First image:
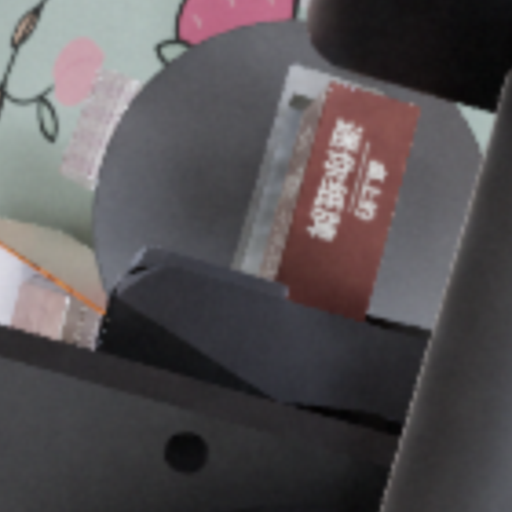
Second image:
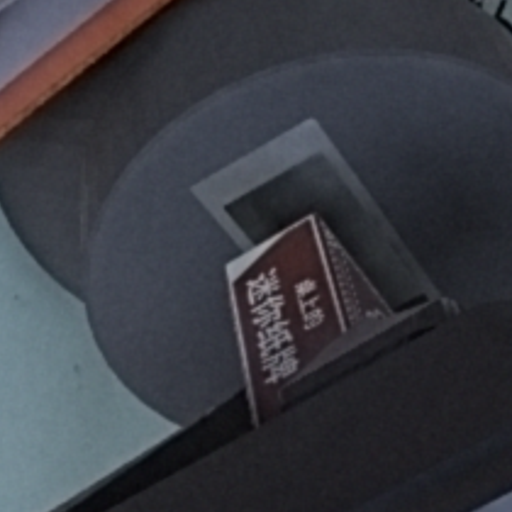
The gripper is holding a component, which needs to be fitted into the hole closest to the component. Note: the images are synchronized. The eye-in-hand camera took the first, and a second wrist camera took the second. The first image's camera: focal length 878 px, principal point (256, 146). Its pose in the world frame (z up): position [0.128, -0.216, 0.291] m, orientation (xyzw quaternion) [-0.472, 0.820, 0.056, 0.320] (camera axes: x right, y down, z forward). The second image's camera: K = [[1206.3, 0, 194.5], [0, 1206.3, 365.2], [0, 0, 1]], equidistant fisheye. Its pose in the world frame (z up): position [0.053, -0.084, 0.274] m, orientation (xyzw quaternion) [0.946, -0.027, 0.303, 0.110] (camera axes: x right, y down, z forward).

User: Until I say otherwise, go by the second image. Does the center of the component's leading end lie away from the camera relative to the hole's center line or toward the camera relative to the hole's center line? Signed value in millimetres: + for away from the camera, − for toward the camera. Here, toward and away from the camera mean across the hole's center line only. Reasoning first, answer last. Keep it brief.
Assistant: Leading end at (354, 341), hole at (351, 281)
Gap along the axis ≈ 22.9 mm
Pushed straight in, it lands at (332, 261)
Its miss has a component of 23.5 px toward the camera
Scale that way ≈ 3.64 px/mm
Offset = 23.5 / 3.64 = 6.5 mm
Final answer: -6.5
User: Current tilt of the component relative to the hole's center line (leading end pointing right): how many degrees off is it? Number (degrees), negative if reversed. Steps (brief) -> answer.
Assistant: Leading end at (354, 341)
10 mm back along its center line: (364, 378)
If it were straight, that would be at (364, 379)
The difference has a component of 0.7 px right
At about 5.5 px/mm, that's 0.7 / 5.5 = 0.1 mm
Its back end leans asin(0.1 / 10) = 1° that way, so its leading end points left
Final answer: -1
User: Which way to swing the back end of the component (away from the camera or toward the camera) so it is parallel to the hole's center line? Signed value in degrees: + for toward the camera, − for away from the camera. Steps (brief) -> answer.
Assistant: If it were straight, the component would be seen about 46° from end-on
It's seen about 44° from end-on
Its back end leans 46 - 44 = 2° toward the camera, so its leading end points away from the camera
Final answer: -2
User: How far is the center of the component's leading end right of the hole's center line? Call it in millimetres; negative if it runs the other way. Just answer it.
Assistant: -2.6
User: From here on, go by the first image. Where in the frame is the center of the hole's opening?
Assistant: (298, 217)
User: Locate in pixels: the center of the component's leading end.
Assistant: (307, 242)
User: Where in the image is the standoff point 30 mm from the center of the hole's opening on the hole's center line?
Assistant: (318, 212)
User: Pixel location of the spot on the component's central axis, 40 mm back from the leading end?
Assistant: (334, 243)
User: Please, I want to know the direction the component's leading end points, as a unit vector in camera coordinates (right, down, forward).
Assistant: [-0.07, 0.10, 0.99]
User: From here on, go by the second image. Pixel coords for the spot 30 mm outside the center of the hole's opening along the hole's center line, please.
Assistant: (380, 386)
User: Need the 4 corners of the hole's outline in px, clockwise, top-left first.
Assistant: (221, 206), (321, 150), (461, 345), (375, 389)
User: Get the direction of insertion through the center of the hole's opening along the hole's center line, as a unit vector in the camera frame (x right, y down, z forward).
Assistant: [-0.09, -0.71, 0.70]
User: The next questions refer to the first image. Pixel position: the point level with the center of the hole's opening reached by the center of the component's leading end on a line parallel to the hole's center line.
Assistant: (293, 243)
